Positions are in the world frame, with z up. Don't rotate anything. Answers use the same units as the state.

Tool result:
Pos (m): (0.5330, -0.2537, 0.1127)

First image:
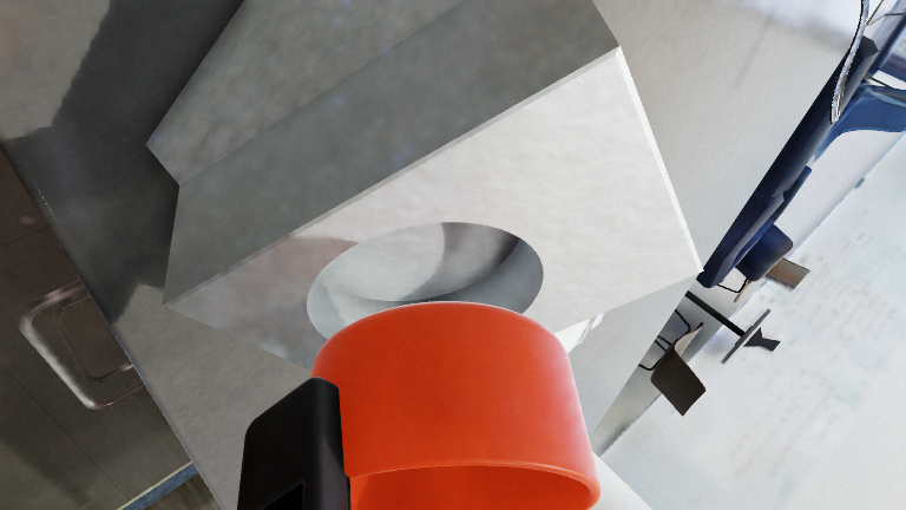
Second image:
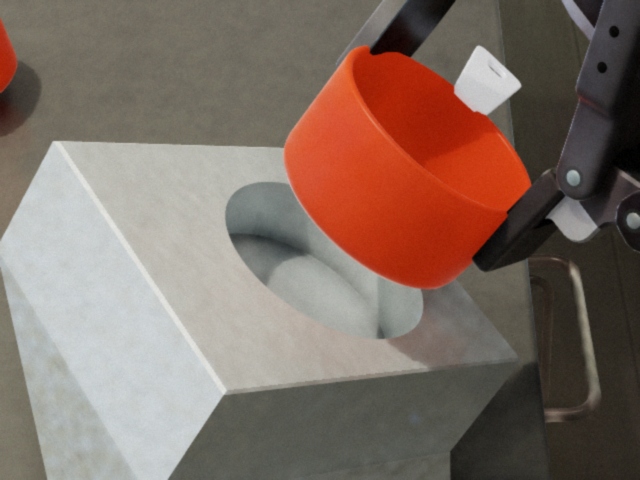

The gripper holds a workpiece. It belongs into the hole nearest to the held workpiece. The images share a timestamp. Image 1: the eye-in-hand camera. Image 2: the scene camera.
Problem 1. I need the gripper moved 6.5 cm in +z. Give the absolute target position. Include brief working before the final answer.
Now at (0.5330, -0.2537, 0.1127)
Move by (0.0000, 0.0000, 0.0650)
x: 0.5330 + 0.0000 = 0.5330
y: -0.2537 + 0.0000 = -0.2537
z: 0.1127 + 0.0650 = 0.1777
So: (0.5330, -0.2537, 0.1777)
